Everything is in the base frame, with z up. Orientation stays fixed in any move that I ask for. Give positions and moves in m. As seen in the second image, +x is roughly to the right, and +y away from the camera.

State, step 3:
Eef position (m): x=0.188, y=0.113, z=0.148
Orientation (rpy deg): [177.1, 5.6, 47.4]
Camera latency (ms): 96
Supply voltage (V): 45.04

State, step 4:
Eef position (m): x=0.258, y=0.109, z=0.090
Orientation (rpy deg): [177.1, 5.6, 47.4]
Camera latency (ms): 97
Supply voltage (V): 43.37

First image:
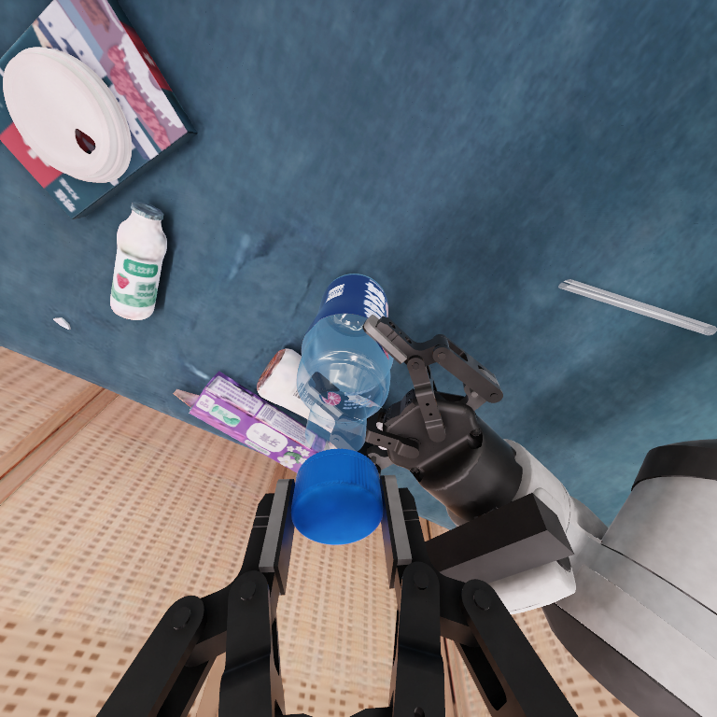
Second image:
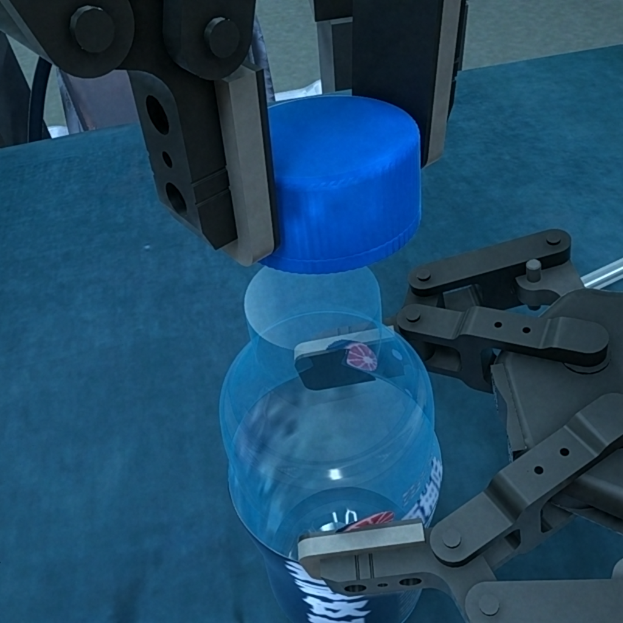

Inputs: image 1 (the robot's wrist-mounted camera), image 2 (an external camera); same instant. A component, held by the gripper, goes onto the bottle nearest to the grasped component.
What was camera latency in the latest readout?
97 ms
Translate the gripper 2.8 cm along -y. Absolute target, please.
x=0.258, y=0.081, z=0.090
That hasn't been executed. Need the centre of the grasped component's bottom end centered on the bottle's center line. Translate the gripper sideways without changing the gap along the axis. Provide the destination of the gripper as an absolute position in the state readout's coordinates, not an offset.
x=0.253, y=0.108, z=0.090
